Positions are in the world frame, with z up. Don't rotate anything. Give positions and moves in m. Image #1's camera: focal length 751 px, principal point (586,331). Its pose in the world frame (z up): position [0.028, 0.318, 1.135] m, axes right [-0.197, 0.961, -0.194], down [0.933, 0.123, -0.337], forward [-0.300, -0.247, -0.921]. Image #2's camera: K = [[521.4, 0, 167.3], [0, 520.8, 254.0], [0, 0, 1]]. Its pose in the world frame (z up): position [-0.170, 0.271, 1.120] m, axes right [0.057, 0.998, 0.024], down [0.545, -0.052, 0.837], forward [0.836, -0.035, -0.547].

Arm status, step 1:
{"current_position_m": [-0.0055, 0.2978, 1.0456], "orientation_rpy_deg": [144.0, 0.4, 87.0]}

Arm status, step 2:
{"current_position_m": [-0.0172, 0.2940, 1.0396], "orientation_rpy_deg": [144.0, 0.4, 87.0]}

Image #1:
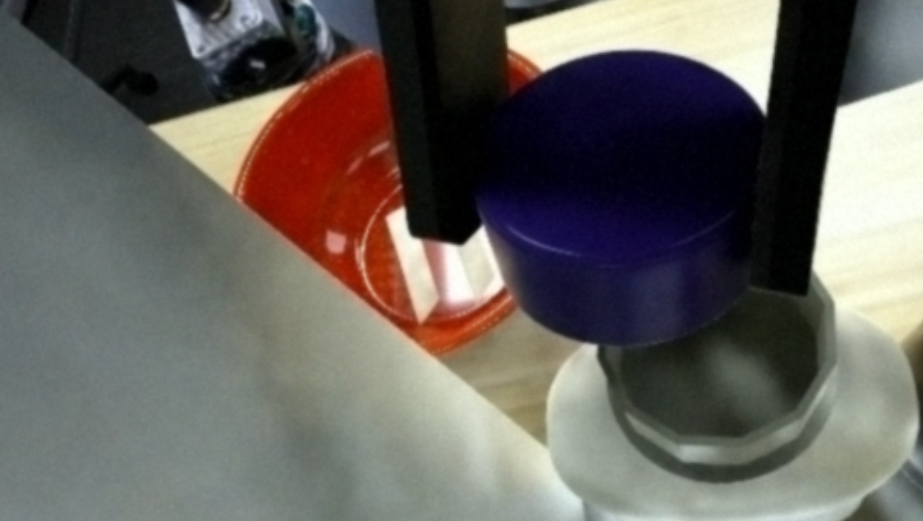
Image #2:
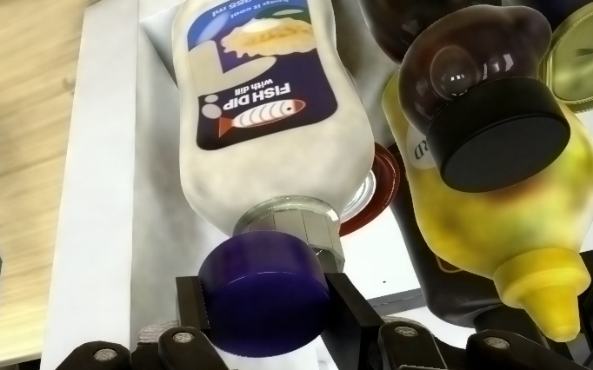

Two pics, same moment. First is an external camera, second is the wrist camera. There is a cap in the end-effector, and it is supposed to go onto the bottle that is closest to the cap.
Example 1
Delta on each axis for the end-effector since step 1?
[-0.0117, -0.0038, -0.0060]

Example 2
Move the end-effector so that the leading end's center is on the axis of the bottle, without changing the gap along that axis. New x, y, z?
[-0.0059, 0.3082, 1.0396]
